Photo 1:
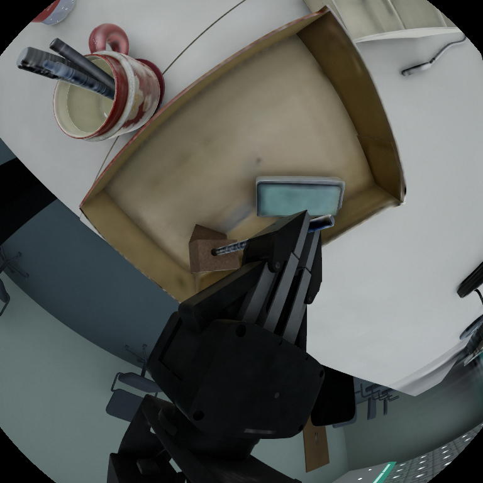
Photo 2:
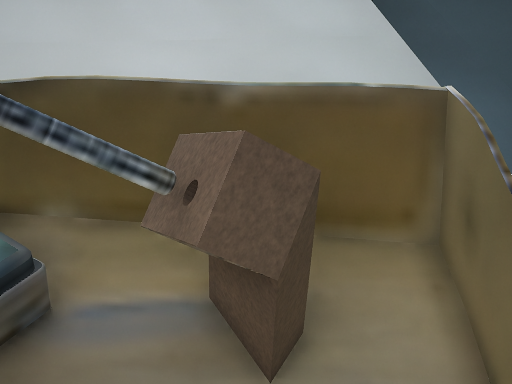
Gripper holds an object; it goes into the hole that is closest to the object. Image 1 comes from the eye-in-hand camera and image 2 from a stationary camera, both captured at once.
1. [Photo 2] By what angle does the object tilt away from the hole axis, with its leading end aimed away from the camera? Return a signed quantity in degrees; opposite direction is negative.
-4

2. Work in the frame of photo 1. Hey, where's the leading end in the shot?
[218, 251]

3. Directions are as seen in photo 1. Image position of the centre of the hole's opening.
[214, 252]

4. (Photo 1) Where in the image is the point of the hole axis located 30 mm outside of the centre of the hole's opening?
[228, 248]

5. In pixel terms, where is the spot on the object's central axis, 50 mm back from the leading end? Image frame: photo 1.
[247, 243]

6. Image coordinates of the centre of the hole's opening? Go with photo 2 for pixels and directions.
[190, 192]

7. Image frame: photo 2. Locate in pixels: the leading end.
[171, 184]

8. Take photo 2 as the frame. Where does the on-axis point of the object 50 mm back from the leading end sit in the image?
[7, 113]

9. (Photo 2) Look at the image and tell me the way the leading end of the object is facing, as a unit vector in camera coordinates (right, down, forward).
[0.84, 0.38, 0.38]

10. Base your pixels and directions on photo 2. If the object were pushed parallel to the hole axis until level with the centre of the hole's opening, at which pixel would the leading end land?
[188, 192]

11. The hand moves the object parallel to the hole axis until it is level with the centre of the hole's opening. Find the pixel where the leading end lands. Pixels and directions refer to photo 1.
[215, 252]

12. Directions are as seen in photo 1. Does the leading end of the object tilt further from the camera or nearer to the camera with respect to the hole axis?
Nearer

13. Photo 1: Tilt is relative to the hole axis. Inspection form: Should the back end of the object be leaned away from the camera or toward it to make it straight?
The back end should be leaned 4° toward the camera.
